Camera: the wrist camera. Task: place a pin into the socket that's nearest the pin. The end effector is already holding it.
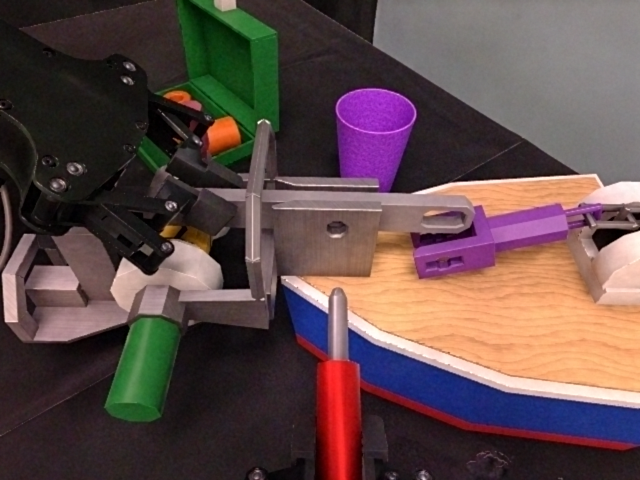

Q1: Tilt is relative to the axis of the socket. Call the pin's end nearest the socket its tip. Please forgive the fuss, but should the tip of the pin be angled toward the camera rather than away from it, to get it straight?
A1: No
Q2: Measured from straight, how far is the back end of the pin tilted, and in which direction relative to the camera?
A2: 9.0°, away from the camera
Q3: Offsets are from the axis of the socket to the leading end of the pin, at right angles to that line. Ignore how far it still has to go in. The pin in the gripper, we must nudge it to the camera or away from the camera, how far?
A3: To the camera, 3.0 mm.
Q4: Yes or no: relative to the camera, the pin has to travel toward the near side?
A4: Yes
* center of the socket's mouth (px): [336, 229]
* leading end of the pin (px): [337, 288]
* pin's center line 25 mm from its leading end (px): [338, 345]
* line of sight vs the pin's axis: 64.3°
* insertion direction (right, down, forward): [0.01, -0.75, 0.66]
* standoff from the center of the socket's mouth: 32.1 mm
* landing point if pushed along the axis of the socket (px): [336, 233]
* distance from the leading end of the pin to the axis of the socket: 3.0 mm
